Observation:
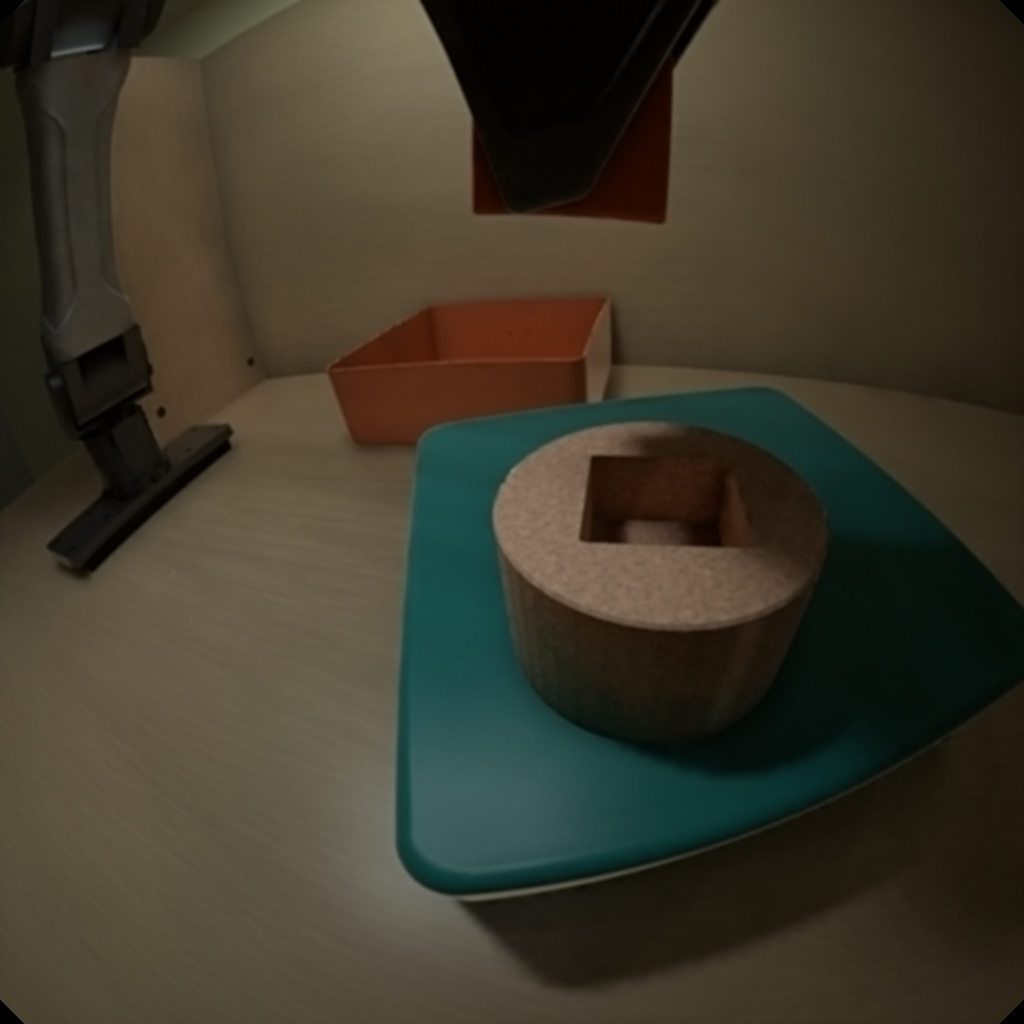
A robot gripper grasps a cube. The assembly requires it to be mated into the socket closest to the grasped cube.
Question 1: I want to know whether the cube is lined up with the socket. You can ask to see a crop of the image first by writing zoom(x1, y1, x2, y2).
zoom(380, 150, 860, 630)
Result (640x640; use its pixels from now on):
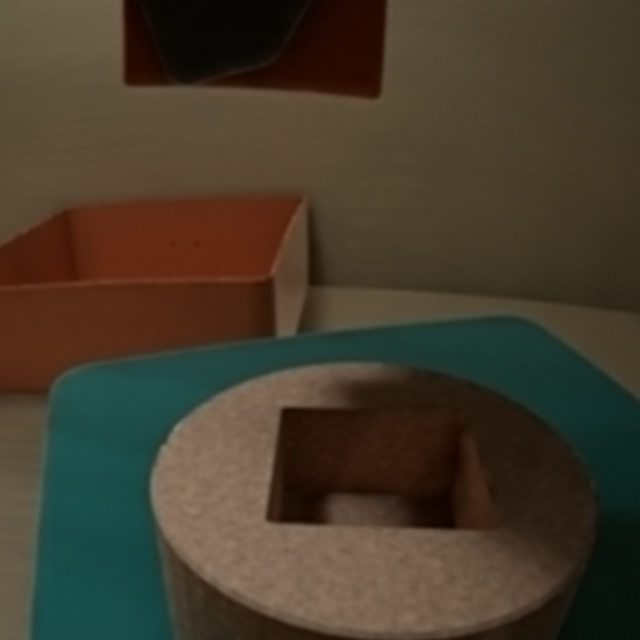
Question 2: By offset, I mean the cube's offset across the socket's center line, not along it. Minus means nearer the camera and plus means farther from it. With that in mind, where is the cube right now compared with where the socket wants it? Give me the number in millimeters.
+13.7 mm
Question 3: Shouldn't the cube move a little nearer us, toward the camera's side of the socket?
Yes
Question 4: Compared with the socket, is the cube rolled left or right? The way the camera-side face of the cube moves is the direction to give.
Right
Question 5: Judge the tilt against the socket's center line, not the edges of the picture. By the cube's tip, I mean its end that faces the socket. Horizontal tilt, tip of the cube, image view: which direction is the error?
Left
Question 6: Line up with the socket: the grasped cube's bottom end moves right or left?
Right
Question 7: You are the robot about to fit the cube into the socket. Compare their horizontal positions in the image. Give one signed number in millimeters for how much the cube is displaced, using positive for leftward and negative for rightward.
+17.4 mm
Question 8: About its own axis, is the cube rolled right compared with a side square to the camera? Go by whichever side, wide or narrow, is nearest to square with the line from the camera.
Yes
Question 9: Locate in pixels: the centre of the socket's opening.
(378, 460)
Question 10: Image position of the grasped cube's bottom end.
(246, 87)
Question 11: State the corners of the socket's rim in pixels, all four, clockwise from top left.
(281, 406), (463, 412), (499, 531), (264, 523)
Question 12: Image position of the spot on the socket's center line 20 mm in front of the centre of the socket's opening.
(386, 332)
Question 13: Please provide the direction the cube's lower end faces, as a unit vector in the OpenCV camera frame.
[-0.01, 0.81, 0.59]
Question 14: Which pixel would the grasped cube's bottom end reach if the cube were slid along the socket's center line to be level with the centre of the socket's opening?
(266, 410)
